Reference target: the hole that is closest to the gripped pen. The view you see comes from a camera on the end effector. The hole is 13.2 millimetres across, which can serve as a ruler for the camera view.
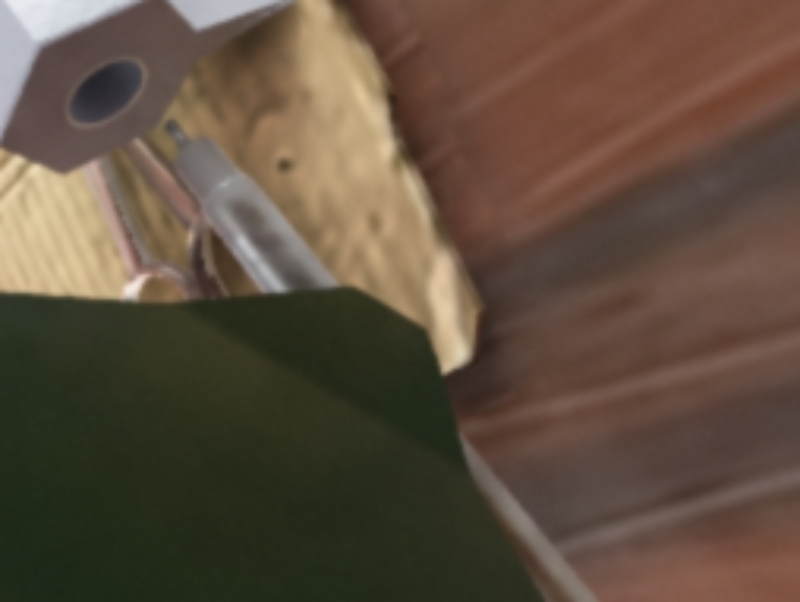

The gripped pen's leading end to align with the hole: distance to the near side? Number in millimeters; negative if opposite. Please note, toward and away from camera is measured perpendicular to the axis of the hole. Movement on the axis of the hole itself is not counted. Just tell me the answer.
11
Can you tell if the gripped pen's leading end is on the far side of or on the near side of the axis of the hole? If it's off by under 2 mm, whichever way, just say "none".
Far side
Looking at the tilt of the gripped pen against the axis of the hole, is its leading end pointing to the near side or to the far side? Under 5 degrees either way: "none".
none
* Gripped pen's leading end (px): (167, 121)
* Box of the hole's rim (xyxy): [69, 60, 143, 124]
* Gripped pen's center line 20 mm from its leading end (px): (237, 210)
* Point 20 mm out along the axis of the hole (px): (177, 187)
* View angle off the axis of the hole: 57 degrees
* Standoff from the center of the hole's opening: 5 mm
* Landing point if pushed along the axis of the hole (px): (152, 102)
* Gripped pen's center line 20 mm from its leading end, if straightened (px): (237, 211)
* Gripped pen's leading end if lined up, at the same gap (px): (122, 113)
